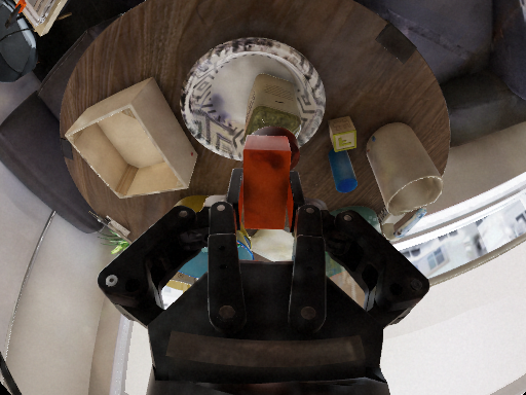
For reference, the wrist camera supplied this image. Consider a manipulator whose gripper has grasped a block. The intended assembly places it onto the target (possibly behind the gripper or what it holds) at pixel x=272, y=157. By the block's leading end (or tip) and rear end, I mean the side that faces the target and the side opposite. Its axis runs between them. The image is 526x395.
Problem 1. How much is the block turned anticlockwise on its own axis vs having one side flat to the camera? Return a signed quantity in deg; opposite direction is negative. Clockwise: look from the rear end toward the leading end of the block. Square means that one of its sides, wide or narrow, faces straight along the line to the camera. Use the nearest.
-1
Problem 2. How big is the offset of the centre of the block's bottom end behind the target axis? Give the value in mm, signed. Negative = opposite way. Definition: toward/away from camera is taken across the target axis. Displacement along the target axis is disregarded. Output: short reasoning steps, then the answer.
Leading end at (265,173), target at (272,157)
Gap along the axis ≈ 16.9 mm
Pushed straight on, it lands at (265,157)
Its miss has a component of 0.0 px away from the viewer
Scale that way ≈ 0.92 px/mm
Offset = 0.0 / 0.92 = 0.0 mm
Answer: 0.0
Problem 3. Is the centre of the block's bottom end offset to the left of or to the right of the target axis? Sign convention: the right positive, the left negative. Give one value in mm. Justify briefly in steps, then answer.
Leading end at (265,173), target at (272,157)
Gap along the axis ≈ 16.9 mm
Pushed straight on, it lands at (265,157)
Its miss has a component of 6.9 px to the left
Scale that way ≈ 1.26 px/mm
Offset = 6.9 / 1.26 = 5.5 mm
Answer: -5.5
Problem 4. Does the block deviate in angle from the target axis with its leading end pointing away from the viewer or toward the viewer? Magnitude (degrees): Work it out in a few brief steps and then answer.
If it were straight, the block would be seen about 47° from end-on
It's seen about 27° from end-on
Its rear end leans 47 - 27 = 20° toward the viewer, so its leading end points away from the viewer
Answer: 20 degrees away
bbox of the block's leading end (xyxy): [246, 134, 287, 206]
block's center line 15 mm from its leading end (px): (265,183)
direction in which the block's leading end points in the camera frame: [0.00, -0.40, 0.92]
